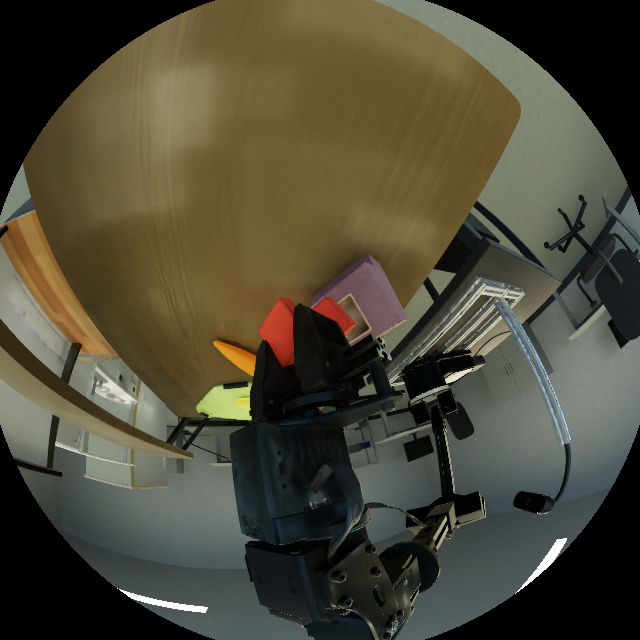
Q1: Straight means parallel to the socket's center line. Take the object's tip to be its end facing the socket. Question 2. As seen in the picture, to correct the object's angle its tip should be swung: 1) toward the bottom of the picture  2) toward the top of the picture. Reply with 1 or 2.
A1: 1

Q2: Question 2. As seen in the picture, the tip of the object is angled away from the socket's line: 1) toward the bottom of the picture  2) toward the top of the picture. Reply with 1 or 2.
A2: 2

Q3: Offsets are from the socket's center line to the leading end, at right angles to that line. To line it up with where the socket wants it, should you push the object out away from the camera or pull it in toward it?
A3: Push out

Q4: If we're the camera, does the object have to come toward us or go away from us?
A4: away from us

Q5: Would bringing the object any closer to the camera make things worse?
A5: Yes

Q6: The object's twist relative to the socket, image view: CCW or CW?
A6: CCW

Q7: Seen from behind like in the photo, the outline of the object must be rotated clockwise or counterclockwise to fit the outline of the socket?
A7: clockwise
